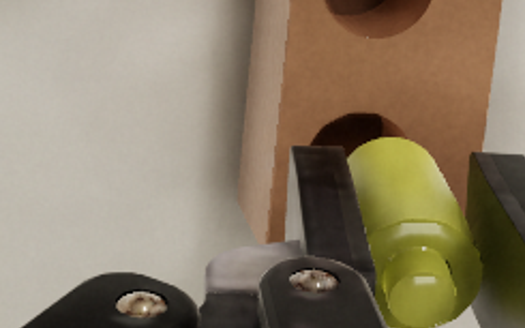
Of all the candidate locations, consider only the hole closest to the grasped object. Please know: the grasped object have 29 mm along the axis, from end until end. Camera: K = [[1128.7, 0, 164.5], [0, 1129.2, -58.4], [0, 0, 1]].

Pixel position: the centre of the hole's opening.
[358, 167]
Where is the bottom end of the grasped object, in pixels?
[388, 180]
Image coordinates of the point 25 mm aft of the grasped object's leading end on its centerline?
[417, 282]
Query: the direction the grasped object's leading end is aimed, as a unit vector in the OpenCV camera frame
[0.03, -0.35, 0.94]
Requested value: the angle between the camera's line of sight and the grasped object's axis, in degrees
33.3°
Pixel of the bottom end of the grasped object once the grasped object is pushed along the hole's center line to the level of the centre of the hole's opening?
[347, 132]
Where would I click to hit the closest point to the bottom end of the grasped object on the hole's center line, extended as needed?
[401, 219]
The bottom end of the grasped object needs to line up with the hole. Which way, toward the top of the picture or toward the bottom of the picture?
down
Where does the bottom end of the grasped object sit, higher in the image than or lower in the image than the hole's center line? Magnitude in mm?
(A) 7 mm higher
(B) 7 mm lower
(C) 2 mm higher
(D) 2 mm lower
A
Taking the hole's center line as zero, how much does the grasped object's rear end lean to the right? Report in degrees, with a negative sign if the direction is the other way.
-9.5
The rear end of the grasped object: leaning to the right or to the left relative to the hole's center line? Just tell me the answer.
left
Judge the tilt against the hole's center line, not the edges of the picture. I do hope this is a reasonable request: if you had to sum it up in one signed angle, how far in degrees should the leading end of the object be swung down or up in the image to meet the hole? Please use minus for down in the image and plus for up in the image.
-10.2°
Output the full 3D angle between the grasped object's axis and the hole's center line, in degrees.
14.0°
